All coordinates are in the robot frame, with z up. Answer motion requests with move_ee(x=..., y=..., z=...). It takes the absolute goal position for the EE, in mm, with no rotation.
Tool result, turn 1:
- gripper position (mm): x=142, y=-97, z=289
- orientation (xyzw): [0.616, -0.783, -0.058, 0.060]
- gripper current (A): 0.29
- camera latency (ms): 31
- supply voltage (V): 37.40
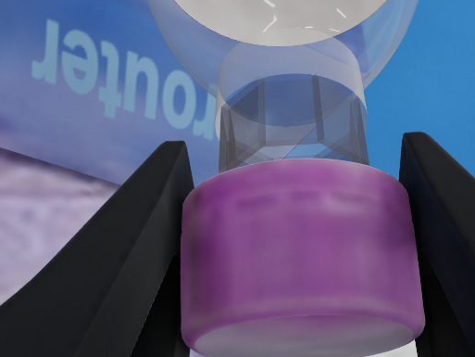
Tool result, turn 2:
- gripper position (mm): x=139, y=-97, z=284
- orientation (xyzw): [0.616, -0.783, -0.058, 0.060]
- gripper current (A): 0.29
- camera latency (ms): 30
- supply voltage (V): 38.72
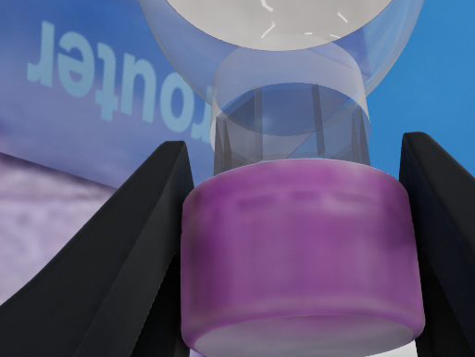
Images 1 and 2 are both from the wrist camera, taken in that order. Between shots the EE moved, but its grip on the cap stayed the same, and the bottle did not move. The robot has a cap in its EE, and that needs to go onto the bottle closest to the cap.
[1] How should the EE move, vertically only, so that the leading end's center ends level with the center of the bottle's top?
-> move_ee(x=139, y=-97, z=278)
